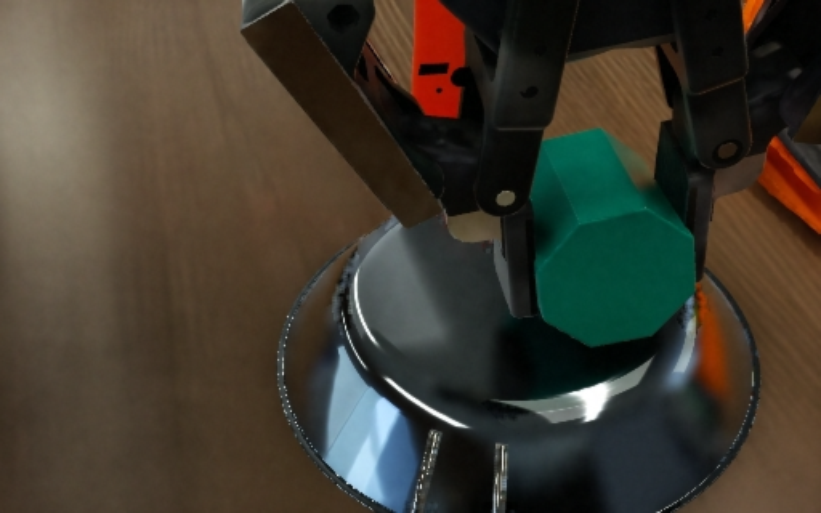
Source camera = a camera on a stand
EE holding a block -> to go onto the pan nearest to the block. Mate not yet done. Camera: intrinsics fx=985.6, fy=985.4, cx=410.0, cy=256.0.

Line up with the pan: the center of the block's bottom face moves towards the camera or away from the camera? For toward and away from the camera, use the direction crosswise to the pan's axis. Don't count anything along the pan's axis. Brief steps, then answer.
Bottom at [599, 294], pan at [517, 279]
Gap along the axis ≈ 4.3 mm
Pushed straight on, it lands at [598, 306]
Its miss has a component of 20.9 px towards the camera
Scale that way ≈ 2.52 px/mm
Offset = 20.9 / 2.52 = 8.3 mm
=> Away
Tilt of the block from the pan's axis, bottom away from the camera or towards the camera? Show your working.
Bottom at [599, 294]
30 mm back along its center line: [595, 197]
If it were straight, that would be at [609, 203]
The difference has a component of 5.5 px away from the camera
At about 2.5 px/mm, that's 5.5 / 2.5 = 2.2 mm
Its rear end leans asin(2.2 / 30) = 4° that way, so its bottom points towards the camera
=> Towards
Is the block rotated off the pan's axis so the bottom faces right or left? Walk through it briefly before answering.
Bottom at [599, 294]
30 mm back along its center line: [595, 197]
If it were straight, that would be at [609, 203]
The difference has a component of 14.2 px left
At about 4.21 px/mm, that's 14.2 / 4.21 = 3.4 mm
Its rear end leans asin(3.4 / 30) = 7° that way, so its bottom points right
=> Right
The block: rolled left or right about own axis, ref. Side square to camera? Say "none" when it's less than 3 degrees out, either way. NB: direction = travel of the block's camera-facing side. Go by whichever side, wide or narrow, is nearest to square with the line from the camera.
Right
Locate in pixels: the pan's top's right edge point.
[687, 292]
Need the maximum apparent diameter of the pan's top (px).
334 px
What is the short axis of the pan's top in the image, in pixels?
223 px
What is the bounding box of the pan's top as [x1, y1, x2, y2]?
[352, 181, 685, 406]
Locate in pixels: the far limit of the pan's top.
[528, 182]
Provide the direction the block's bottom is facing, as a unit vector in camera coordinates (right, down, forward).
[0.14, 0.81, 0.57]
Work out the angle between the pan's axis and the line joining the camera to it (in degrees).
48 degrees
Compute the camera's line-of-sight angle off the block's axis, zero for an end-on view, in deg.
52 degrees
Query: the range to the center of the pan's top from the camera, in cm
27.0 cm
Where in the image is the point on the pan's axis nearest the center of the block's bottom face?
[517, 267]
